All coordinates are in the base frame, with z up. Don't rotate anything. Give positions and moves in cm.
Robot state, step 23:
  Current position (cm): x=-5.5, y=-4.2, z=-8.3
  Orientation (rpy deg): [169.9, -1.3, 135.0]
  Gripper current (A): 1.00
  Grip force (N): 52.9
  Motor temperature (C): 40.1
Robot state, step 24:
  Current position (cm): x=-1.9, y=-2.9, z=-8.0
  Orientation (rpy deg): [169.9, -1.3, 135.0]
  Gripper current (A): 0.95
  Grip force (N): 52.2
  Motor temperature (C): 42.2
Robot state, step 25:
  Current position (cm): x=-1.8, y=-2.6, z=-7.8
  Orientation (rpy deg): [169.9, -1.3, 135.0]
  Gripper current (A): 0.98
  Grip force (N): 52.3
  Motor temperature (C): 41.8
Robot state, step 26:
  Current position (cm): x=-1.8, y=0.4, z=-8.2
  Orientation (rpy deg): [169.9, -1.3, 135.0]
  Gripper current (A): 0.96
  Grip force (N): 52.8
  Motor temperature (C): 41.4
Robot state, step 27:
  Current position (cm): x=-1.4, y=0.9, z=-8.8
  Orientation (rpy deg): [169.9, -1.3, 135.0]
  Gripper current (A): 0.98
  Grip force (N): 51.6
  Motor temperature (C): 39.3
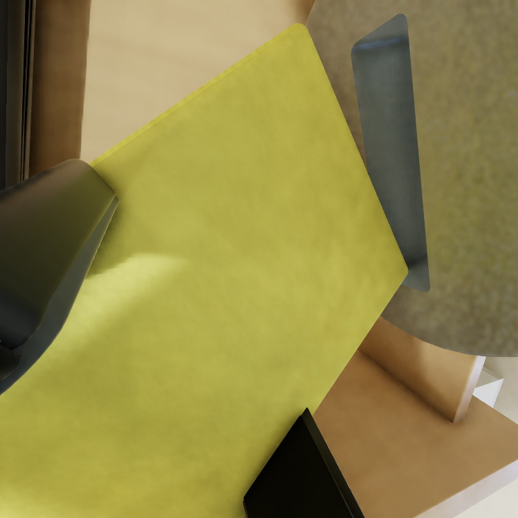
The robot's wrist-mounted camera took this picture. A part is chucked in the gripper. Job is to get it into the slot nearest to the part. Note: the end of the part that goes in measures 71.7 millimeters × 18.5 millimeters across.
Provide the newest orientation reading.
[169.9, -1.3, 135.0]

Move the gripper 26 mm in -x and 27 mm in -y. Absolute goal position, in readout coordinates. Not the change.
x=-4.0, y=-1.8, z=-8.8
